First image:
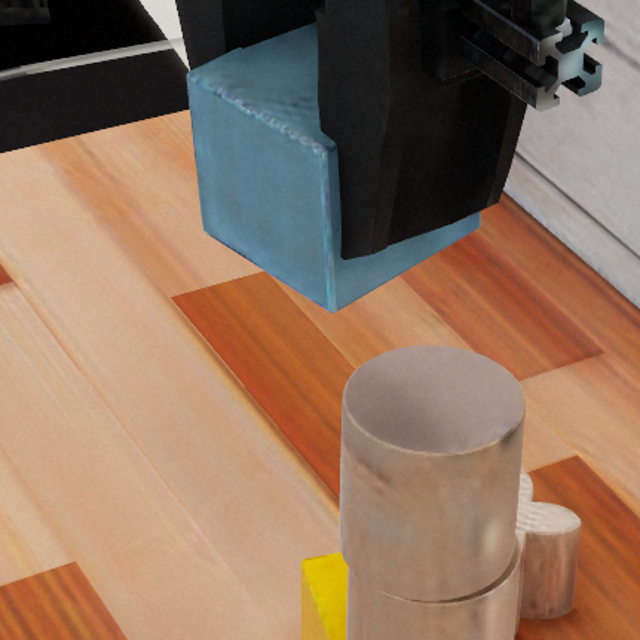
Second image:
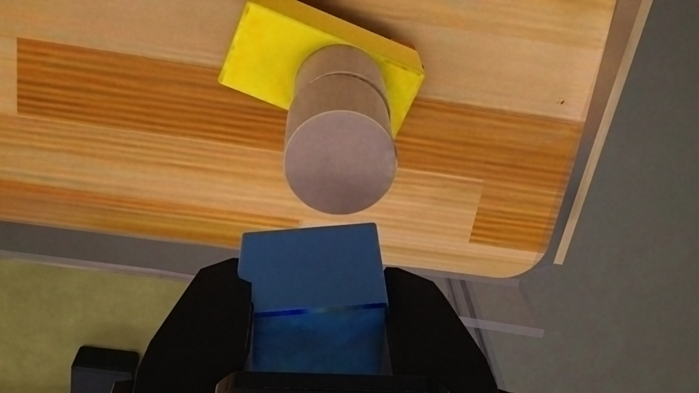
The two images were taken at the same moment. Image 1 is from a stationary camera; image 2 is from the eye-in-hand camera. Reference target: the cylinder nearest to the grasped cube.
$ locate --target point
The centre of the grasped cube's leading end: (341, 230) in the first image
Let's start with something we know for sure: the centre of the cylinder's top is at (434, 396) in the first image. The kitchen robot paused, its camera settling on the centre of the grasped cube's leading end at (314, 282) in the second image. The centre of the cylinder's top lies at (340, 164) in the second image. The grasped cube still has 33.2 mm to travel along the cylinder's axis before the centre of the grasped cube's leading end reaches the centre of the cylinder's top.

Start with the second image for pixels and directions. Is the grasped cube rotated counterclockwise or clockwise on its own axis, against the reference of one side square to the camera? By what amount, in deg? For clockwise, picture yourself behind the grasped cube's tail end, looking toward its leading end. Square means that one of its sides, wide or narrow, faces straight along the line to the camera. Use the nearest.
4° counterclockwise
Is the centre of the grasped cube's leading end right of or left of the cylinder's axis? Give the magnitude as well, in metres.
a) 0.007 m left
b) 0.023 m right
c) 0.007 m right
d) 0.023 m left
a
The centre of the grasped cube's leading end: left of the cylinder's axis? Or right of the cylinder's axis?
Left
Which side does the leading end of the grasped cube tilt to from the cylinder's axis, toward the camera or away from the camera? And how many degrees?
5° toward
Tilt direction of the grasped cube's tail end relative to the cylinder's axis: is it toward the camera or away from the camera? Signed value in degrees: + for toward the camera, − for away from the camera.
-5
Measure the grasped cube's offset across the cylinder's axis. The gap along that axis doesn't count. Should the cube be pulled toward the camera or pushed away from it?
pulled
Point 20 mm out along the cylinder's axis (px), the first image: (440, 292)
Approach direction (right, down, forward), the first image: [-0.06, 0.85, 0.53]
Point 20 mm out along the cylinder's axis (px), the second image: (342, 199)
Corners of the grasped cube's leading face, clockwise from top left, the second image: (241, 230), (376, 220), (382, 330), (258, 339)
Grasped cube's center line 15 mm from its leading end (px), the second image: (314, 325)
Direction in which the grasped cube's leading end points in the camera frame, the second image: [-0.04, -0.51, 0.86]
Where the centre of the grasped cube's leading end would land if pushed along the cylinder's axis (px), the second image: (315, 215)
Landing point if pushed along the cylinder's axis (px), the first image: (337, 409)
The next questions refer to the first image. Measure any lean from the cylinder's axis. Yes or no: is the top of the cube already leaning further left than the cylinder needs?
yes
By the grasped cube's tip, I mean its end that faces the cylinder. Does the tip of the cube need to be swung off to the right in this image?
No.
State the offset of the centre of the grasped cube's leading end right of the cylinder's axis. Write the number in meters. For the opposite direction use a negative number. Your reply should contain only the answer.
-0.015
